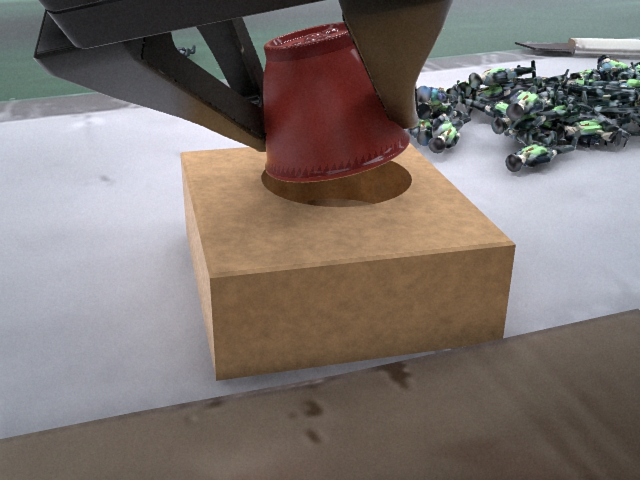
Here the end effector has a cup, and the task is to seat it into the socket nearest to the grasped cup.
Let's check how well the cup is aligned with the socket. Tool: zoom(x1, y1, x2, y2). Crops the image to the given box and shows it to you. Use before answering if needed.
zoom(280, 0, 590, 310)
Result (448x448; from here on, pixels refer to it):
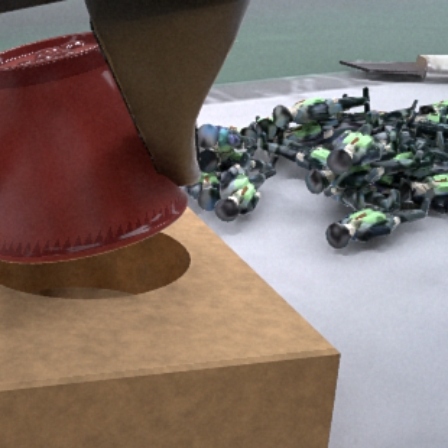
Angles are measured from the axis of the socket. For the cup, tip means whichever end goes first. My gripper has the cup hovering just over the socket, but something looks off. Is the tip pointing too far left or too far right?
Too far right.
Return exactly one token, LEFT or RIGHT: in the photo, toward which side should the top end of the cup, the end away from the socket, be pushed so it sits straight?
RIGHT
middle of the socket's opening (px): [81, 255]
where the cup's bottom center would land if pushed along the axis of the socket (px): [82, 255]
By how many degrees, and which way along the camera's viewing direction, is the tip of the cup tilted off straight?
2° toward the camera
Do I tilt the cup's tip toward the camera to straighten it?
No.
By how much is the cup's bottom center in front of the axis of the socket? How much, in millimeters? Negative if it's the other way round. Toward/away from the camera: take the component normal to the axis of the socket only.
0.3
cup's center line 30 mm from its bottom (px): [48, 59]
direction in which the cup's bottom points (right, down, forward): [0.21, 0.89, 0.39]
